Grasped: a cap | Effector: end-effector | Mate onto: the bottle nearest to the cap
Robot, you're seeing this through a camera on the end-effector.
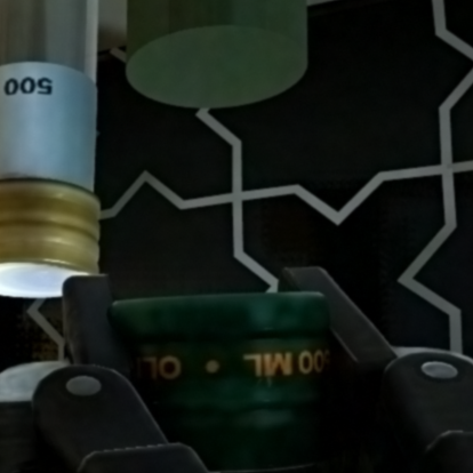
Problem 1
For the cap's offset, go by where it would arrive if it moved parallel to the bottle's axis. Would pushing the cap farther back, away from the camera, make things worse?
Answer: Yes

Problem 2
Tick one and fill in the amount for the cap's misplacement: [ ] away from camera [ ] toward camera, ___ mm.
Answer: Away from camera, 8 mm

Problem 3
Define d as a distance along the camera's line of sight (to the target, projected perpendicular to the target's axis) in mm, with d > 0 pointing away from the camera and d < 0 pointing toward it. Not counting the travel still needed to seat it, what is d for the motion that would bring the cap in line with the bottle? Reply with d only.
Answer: -8

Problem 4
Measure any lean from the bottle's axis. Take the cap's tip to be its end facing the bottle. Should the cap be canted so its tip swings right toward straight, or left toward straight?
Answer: Right

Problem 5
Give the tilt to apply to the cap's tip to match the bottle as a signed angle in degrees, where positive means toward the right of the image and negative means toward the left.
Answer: +2°

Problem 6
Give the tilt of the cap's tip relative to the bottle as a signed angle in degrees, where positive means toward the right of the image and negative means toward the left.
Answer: -2°

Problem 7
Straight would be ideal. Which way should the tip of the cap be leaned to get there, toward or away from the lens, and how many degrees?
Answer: Away from the lens, 13°

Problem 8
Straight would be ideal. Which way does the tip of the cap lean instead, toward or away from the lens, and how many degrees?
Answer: Toward the lens, 13°
